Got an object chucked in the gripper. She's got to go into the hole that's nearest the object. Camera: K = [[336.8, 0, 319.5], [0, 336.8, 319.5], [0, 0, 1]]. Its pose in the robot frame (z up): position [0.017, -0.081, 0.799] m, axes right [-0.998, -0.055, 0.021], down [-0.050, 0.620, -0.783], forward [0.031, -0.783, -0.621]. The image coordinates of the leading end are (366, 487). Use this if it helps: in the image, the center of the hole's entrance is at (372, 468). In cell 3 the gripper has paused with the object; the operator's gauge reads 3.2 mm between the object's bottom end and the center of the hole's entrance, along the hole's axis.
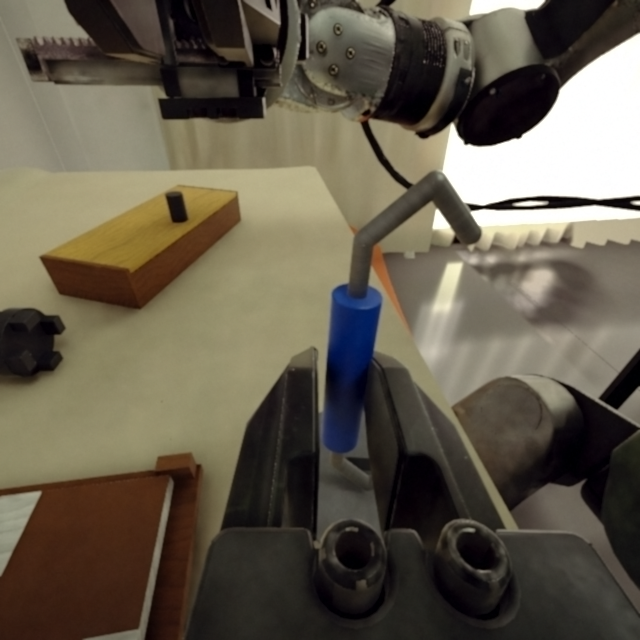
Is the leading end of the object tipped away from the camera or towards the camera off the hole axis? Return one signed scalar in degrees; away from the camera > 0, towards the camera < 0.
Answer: -5

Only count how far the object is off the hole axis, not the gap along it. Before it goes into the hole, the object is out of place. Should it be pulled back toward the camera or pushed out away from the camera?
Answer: Pushed out

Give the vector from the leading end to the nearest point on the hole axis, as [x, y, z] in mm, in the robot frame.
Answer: [-3.2, -9.8, 0.0]

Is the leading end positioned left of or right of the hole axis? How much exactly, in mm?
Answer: 0 mm

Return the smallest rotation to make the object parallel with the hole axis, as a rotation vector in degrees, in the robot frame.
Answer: [-5, 1, 0]

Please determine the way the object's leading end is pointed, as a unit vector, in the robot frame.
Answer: [0.02, 0.08, -1.00]

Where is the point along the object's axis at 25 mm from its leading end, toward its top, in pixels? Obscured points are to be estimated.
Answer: (375, 447)

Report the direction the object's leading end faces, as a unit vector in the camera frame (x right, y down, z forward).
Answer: [-0.05, 0.83, 0.56]

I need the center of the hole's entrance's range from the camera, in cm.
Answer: 15.6 cm

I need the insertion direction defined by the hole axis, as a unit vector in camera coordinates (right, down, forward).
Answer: [-0.02, 0.78, 0.62]

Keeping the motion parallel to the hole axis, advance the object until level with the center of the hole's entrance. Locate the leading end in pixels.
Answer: (366, 491)

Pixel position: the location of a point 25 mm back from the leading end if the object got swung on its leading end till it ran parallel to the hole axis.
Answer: (374, 453)
